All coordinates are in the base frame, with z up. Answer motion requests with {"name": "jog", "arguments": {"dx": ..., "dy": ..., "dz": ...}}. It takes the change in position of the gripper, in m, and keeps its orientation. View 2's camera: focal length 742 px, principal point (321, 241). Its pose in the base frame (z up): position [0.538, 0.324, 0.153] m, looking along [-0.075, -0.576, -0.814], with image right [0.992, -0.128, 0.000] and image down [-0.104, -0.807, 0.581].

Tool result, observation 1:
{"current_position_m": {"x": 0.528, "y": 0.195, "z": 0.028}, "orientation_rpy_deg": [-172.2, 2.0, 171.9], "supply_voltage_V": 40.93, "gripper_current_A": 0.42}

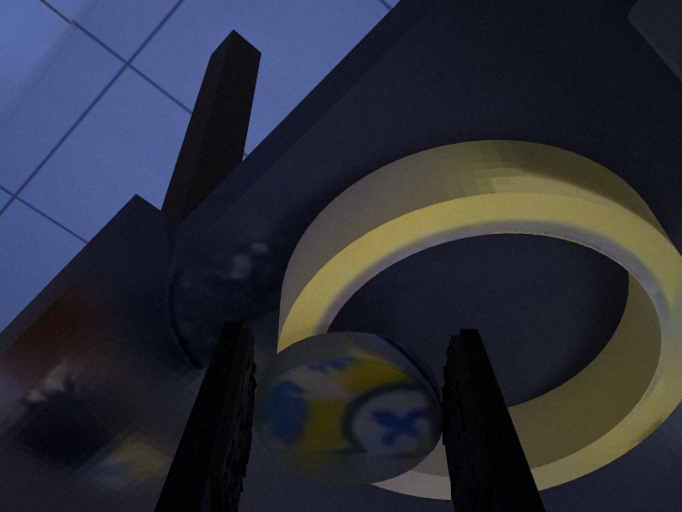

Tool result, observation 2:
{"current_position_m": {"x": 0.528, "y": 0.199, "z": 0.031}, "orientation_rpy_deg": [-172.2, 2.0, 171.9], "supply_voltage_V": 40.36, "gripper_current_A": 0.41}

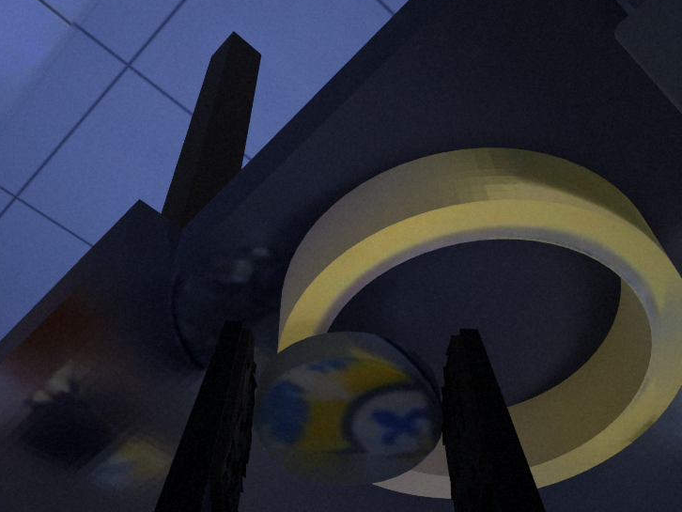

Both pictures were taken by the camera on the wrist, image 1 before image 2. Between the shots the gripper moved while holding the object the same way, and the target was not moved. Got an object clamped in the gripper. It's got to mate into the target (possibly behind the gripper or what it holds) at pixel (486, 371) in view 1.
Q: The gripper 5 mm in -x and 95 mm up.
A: {"name": "jog", "arguments": {"dx": -0.005, "dy": 0.000, "dz": 0.095}}

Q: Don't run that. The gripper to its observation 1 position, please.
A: {"name": "jog", "arguments": {"dx": 0.000, "dy": -0.004, "dz": -0.003}}
